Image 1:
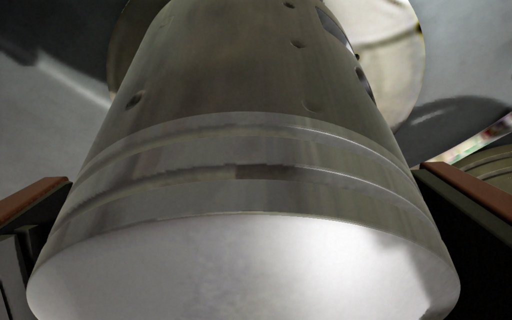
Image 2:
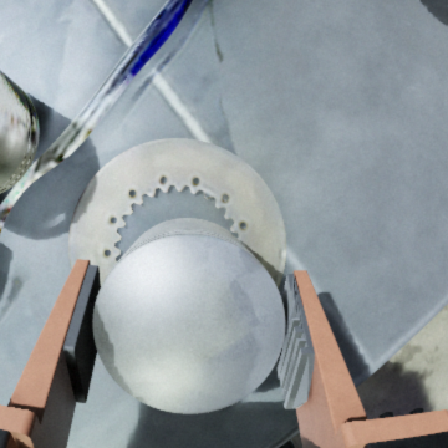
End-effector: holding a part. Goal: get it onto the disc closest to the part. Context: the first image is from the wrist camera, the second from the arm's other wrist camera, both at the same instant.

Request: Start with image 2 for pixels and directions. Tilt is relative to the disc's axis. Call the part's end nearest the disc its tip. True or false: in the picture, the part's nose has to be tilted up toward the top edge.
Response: False

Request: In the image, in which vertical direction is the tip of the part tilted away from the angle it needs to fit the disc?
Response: Up

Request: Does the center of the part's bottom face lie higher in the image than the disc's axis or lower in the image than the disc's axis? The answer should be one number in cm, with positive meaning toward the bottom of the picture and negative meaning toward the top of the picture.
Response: 1.5

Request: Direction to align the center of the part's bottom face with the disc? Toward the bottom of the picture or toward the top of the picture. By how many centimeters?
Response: up, 1.5 cm

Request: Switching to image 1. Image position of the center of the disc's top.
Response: (265, 109)

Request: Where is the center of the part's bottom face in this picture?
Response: (247, 89)

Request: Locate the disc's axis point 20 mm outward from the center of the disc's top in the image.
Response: (268, 156)

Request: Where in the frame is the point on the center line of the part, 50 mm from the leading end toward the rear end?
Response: (247, 260)

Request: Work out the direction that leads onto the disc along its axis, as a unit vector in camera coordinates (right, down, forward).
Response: [-0.02, -0.78, 0.63]

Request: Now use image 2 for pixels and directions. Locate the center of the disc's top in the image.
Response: (177, 248)

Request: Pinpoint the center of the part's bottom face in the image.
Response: (187, 285)

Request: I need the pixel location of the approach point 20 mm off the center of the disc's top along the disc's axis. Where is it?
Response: (176, 250)

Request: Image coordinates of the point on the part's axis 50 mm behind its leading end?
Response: (188, 319)

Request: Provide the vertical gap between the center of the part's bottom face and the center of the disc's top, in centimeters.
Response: 0.8 cm

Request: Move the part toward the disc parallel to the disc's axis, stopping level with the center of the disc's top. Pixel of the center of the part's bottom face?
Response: (187, 282)

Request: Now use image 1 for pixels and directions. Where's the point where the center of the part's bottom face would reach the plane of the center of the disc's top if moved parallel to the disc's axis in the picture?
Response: (246, 70)

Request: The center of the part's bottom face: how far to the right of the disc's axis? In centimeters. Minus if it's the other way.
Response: -0.5

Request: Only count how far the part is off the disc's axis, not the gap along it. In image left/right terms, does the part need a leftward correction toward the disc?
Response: No
